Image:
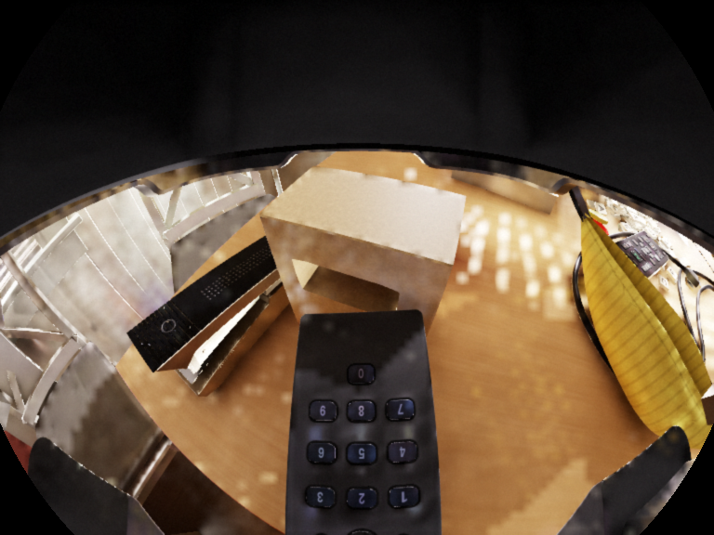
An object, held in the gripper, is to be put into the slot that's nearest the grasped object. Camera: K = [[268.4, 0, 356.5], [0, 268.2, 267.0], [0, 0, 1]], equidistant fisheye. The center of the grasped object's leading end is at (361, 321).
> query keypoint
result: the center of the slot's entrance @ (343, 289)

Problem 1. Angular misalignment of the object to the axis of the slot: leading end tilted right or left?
left

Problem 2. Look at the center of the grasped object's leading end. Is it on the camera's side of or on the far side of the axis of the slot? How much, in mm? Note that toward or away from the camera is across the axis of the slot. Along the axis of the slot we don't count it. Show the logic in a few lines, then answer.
Leading end at (361, 321), slot at (343, 289)
Gap along the axis ≈ 12.6 mm
Pushed straight in, it lands at (373, 297)
Its miss has a component of 7.3 px towards the camera
Scale that way ≈ 1.31 px/mm
Offset = 7.3 / 1.31 = 5.6 mm
Final answer: camera's side, 5.6 mm

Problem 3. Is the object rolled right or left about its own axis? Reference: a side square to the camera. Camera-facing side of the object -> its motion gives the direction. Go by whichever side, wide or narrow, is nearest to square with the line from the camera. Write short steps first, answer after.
Across its leading end, its midline runs from (306, 323) to (418, 318)
Square to the camera, that would run from (305, 321) to (418, 320)
So it's rolled about 3° left
Final answer: left

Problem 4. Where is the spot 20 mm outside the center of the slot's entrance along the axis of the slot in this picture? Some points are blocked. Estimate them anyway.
(321, 327)

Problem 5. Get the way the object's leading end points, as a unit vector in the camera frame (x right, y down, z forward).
[0.00, -0.77, 0.64]

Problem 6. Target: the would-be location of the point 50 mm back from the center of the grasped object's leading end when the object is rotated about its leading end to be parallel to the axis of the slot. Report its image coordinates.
(300, 443)
